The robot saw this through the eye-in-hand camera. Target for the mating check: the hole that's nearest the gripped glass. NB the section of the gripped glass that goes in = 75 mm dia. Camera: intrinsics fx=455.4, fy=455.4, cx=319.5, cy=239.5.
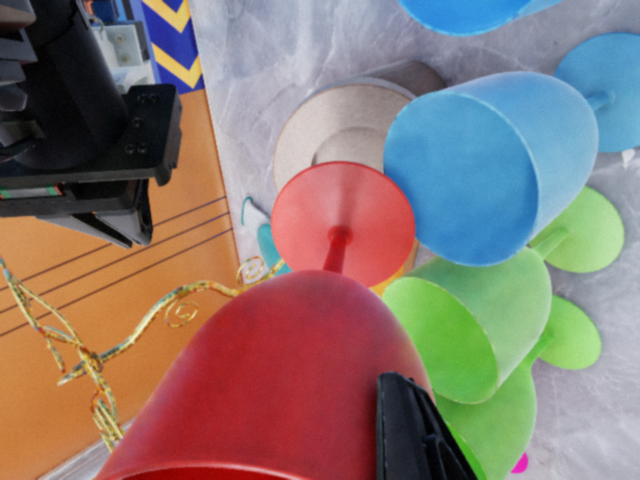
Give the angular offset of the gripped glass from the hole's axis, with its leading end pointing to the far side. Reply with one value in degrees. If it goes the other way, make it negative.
+1
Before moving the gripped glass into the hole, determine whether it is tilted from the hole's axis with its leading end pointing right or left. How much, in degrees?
1° right
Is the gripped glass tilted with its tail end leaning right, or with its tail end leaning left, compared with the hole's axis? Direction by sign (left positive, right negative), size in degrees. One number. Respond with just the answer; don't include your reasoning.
+1
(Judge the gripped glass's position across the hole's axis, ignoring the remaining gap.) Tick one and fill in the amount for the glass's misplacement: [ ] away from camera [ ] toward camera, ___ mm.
Toward camera, 21 mm
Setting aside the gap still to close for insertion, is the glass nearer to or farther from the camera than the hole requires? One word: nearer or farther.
nearer
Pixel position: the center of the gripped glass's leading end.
(341, 229)
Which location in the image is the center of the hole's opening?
(358, 174)
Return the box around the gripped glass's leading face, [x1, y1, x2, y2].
[271, 160, 414, 289]
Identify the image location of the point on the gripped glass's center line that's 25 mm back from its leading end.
(336, 253)
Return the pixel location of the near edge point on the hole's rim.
(366, 127)
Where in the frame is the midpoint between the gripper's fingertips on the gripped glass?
(263, 440)
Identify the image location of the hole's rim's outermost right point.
(406, 182)
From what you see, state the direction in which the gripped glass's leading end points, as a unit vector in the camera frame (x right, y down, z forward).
[0.14, -0.47, 0.87]
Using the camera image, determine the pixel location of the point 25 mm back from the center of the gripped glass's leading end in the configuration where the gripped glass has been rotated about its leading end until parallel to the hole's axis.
(337, 254)
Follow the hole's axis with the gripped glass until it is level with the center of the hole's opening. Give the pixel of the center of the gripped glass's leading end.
(356, 148)
